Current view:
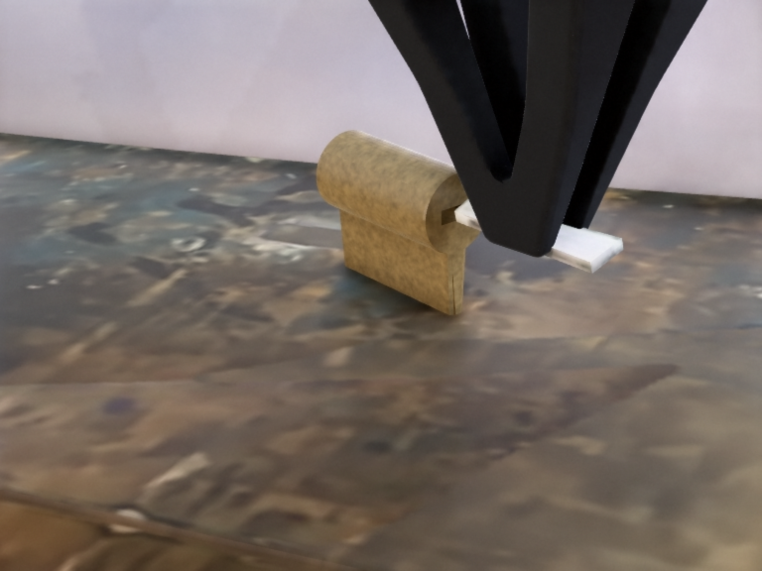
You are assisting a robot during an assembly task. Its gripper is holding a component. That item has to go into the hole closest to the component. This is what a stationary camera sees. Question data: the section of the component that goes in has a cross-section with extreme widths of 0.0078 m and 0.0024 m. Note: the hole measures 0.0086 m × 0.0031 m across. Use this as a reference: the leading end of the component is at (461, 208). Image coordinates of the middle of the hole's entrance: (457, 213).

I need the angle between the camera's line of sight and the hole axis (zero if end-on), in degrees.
45.7
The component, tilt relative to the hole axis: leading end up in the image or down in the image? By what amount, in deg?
2.9 degrees down
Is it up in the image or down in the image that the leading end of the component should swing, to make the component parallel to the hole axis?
Up
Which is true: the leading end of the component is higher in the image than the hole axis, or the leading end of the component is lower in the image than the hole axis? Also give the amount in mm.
1.1 mm higher
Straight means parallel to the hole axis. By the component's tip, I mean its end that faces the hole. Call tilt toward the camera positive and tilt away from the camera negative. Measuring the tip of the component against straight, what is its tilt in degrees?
+2.1°
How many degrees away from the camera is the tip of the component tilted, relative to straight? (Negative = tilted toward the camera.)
-2.1°
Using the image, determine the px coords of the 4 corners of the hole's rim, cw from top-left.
(441, 210), (473, 200), (473, 215), (441, 225)
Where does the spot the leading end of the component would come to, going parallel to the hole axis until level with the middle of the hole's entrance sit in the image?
(455, 206)
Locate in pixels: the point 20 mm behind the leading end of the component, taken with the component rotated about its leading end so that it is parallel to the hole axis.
(531, 236)
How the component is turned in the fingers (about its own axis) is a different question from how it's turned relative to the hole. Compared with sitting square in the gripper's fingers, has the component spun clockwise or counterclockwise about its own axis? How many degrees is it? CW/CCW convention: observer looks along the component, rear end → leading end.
11.3 degrees counterclockwise
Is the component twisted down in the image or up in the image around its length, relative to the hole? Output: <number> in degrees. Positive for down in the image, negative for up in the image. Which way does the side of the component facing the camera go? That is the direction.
11.9
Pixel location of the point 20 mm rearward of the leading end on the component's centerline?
(536, 232)
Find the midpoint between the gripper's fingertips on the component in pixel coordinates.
(534, 241)
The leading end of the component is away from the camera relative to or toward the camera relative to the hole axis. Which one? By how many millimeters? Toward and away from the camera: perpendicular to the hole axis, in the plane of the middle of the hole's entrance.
1.3 mm toward
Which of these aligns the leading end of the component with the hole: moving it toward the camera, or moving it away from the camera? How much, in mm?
1.3 mm away
